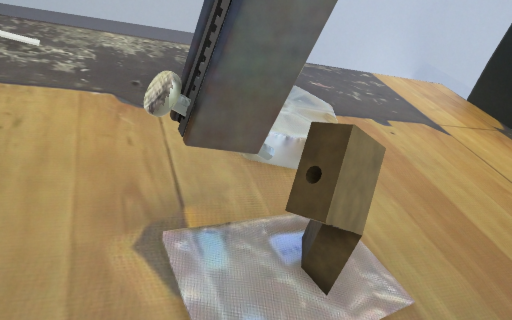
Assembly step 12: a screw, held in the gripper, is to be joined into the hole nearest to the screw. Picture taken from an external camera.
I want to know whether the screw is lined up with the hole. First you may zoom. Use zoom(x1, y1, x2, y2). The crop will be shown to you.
zoom(240, 120, 340, 220)
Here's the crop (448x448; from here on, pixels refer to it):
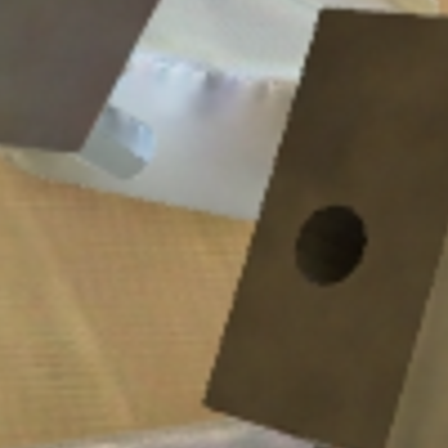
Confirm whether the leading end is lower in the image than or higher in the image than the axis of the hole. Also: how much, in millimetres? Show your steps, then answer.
Leading end at (133, 152), hole at (329, 244)
Gap along the axis ≈ 26.4 mm
Pushed straight in, it lands at (329, 247)
Its miss has a component of 2.6 px down in the image
Scale that way ≈ 11.79 px/mm
Offset = 2.6 / 11.79 = 0.2 mm
Answer: 0.2 mm lower
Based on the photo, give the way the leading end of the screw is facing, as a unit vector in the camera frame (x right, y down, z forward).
[0.66, 0.35, 0.67]
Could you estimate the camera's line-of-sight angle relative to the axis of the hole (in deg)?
37
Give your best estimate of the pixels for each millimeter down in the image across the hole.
11.8
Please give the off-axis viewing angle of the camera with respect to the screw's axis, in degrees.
47
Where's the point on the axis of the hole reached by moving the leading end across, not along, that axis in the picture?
(134, 149)
